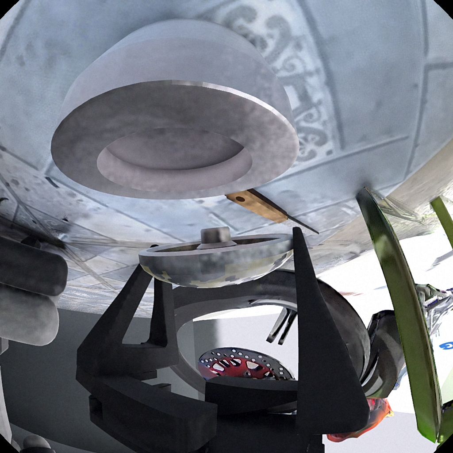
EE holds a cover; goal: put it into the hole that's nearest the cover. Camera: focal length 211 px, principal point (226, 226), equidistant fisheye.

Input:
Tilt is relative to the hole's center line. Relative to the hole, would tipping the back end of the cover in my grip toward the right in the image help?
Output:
No
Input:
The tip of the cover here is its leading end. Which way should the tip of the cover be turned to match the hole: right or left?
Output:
Right
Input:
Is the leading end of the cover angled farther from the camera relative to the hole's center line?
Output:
no
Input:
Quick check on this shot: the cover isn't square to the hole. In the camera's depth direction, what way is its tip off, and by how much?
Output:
Toward the camera, 6°
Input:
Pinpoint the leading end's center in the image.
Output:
(214, 227)
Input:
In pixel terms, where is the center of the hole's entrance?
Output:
(174, 170)
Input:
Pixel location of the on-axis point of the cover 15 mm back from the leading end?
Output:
(218, 257)
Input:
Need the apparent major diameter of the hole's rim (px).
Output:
155
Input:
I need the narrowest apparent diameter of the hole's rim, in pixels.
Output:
64
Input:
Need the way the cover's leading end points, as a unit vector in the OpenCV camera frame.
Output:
[-0.11, -0.99, 0.01]
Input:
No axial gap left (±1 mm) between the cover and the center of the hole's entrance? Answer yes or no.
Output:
no
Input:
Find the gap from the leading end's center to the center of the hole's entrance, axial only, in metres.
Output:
0.0300
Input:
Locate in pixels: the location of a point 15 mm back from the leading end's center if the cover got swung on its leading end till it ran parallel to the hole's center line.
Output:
(216, 258)
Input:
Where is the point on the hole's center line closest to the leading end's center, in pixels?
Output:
(175, 228)
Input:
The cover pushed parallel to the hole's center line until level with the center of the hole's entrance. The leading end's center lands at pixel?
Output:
(211, 170)
